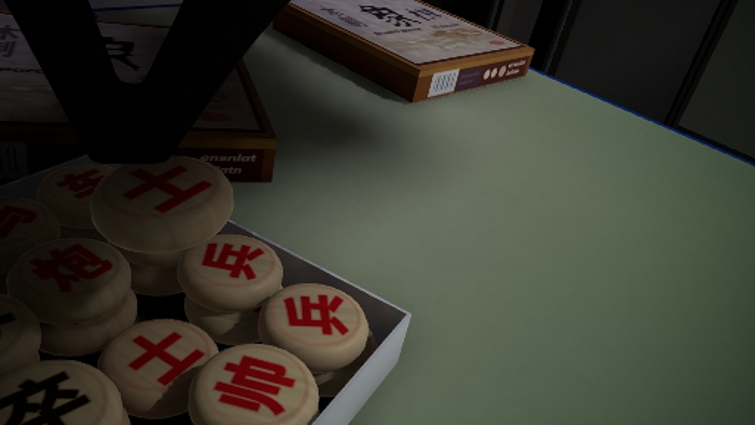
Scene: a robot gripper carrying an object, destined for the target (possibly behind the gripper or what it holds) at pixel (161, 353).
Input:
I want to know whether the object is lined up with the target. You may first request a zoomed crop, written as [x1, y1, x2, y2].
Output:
[0, 45, 380, 425]
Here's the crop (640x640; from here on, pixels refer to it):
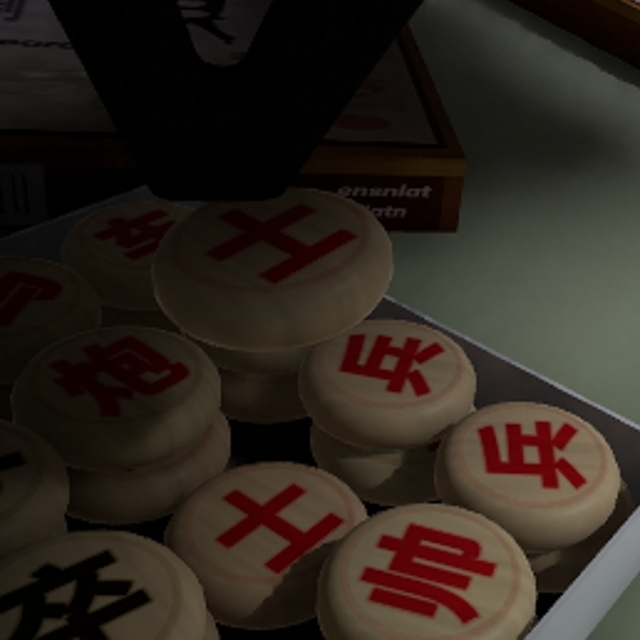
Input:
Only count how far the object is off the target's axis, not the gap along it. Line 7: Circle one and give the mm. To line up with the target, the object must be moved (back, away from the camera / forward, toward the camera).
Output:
Forward, toward the camera, 2.6 mm
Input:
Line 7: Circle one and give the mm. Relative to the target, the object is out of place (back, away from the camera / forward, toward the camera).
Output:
Back, away from the camera, 2.6 mm
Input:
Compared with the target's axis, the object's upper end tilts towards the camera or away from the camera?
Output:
Towards
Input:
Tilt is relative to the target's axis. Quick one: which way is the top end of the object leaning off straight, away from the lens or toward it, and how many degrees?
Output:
Toward the lens, 2°
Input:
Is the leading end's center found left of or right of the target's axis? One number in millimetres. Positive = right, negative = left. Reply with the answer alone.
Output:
0.3
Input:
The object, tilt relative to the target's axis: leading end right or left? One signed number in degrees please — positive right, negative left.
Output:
7
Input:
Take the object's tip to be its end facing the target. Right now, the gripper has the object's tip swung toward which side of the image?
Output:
Right
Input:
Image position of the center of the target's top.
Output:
[271, 519]
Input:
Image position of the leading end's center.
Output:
[280, 292]
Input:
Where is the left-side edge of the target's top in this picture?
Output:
[170, 523]
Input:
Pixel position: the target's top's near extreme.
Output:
[269, 592]
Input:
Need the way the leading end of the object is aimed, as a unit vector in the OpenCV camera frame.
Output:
[-0.08, 0.81, 0.58]
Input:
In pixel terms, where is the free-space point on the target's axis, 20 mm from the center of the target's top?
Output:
[274, 404]
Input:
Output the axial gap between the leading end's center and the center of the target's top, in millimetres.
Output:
35.1
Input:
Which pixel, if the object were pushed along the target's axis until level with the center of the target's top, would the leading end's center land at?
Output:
[274, 505]
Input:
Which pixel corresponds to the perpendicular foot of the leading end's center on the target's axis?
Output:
[276, 304]
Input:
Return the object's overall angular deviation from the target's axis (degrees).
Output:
8
